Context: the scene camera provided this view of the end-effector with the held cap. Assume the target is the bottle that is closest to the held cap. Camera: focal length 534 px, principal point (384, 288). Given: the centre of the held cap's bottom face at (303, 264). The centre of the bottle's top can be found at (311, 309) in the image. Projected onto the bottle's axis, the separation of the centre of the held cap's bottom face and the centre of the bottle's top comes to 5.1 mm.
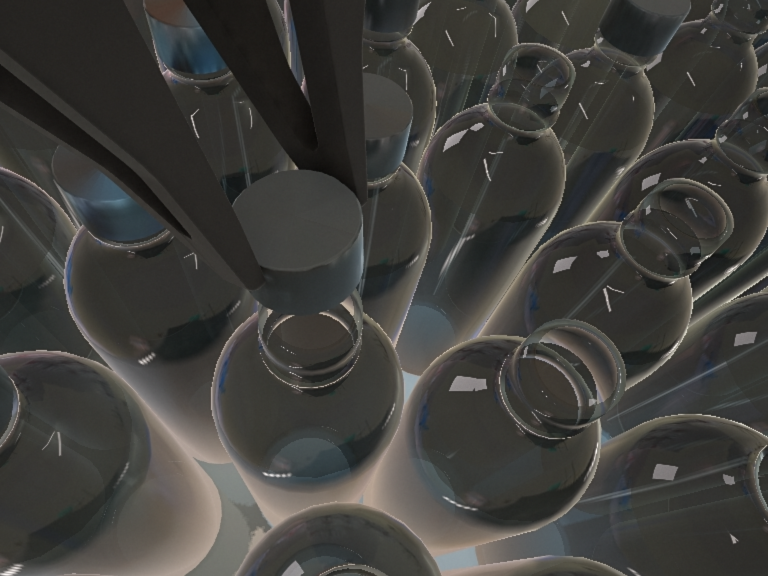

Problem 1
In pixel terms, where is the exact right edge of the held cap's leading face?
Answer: (363, 260)
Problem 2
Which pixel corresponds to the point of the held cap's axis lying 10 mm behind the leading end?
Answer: (298, 237)
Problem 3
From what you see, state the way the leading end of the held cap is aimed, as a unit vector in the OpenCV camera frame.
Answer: [-0.02, 0.55, 0.84]
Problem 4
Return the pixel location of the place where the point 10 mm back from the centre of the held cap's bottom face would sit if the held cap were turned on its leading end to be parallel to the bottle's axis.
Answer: (303, 239)
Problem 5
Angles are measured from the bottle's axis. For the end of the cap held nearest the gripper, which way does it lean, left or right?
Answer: left
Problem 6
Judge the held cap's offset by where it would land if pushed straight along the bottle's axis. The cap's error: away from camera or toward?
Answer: Away from the camera.
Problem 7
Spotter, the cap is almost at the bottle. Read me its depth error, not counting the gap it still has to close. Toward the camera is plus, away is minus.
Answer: -9 mm
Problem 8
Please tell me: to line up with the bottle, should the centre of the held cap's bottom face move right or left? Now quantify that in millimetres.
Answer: 2 mm right
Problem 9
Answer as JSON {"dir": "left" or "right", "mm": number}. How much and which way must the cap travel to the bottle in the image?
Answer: {"dir": "right", "mm": 2}
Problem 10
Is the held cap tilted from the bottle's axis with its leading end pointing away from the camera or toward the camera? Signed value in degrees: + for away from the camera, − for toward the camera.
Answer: -4
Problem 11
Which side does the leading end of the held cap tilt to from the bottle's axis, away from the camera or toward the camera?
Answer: toward
